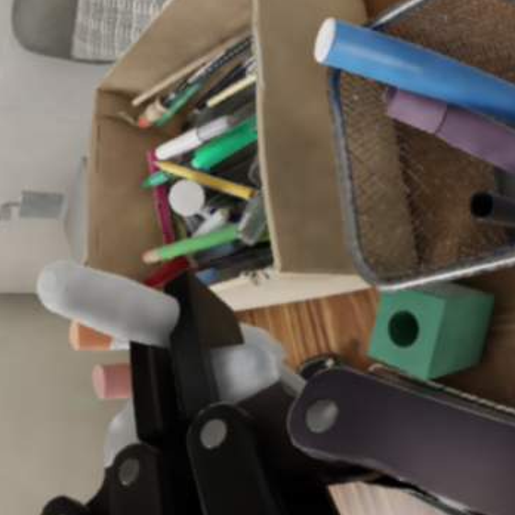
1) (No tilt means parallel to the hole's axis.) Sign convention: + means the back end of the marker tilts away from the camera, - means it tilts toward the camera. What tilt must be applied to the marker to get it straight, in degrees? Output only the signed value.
+28.8
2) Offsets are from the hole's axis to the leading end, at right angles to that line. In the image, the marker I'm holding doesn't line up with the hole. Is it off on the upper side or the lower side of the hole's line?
lower
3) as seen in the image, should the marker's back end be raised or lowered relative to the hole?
it should be lowered.
